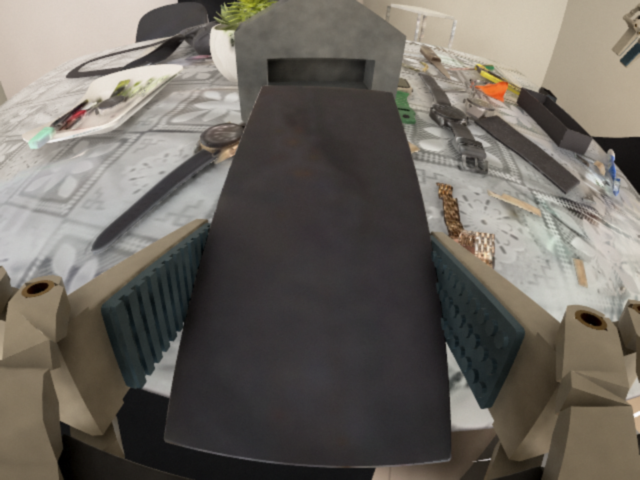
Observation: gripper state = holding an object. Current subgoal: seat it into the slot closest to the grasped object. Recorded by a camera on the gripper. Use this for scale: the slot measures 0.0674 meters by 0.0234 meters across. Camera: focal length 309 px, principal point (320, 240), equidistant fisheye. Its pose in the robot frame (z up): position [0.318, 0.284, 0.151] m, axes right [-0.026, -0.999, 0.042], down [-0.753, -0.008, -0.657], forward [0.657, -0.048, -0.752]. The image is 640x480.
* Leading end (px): (326, 104)
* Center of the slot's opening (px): (321, 75)
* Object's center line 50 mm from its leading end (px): (321, 167)
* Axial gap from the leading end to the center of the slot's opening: 4.1 cm
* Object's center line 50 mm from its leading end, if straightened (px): (344, 156)
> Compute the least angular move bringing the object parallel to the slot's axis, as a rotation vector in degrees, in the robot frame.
[-1, 6, 10]
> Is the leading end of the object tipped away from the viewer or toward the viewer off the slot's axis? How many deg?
Toward, 2°
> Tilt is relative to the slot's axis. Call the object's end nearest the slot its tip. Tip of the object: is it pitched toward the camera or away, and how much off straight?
Toward, 2°
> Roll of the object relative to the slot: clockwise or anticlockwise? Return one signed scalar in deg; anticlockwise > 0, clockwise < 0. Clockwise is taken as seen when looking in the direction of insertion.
1
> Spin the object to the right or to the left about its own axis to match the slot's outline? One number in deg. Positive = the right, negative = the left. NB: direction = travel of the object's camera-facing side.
1
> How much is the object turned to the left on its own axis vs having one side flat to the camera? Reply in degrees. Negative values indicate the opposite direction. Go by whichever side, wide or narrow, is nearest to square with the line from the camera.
2
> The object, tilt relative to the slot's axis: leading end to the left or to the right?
Right
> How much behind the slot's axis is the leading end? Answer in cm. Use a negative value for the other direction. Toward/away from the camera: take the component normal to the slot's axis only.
0.2
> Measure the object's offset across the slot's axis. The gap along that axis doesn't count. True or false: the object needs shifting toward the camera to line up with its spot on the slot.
True
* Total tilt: 12°
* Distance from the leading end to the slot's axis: 0.4 cm
